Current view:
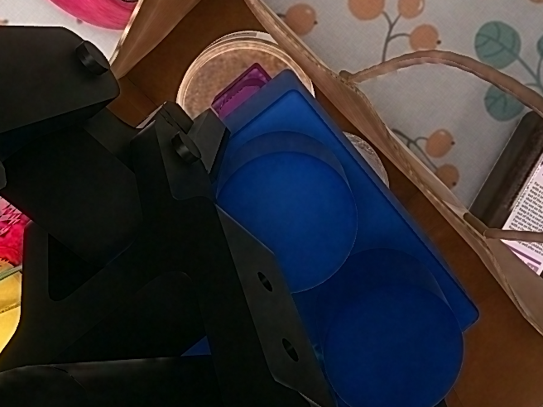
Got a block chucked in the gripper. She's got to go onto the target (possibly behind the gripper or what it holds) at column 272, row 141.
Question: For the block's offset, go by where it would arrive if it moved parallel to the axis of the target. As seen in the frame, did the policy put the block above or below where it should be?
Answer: Above
